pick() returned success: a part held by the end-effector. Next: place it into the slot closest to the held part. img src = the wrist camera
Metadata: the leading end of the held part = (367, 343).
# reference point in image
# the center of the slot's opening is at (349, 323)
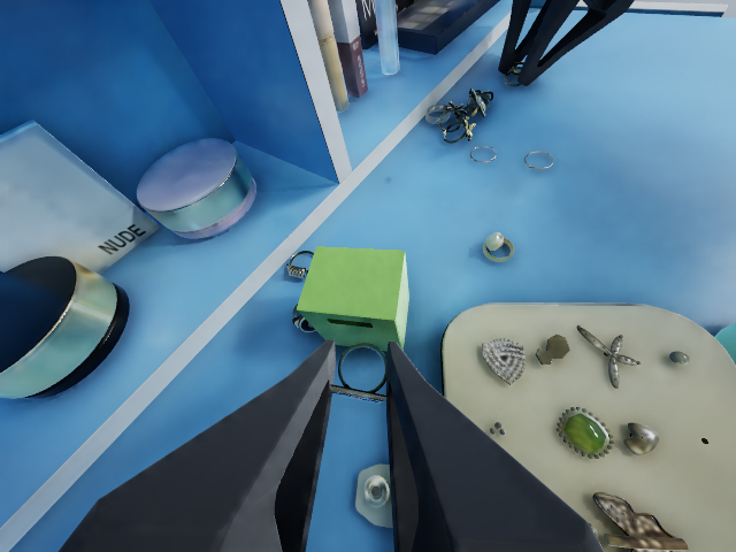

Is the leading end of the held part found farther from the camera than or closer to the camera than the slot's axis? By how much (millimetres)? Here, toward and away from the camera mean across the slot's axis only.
6 mm closer
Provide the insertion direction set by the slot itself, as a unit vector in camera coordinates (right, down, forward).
[0.17, -0.86, 0.48]
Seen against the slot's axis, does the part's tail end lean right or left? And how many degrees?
0°
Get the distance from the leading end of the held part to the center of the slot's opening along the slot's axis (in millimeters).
9
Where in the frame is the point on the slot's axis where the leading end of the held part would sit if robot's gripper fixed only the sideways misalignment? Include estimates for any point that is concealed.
(345, 343)
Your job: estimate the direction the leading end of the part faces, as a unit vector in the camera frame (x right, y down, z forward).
[0.18, -0.86, 0.48]
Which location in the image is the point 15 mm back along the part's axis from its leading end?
(360, 381)
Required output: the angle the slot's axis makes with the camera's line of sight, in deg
72
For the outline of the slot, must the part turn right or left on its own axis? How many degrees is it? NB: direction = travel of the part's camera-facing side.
14° left
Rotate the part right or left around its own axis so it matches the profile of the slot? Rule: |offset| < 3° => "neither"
Left
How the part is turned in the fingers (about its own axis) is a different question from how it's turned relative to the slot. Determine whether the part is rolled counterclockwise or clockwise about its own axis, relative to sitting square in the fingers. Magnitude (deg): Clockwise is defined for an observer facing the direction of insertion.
3° clockwise
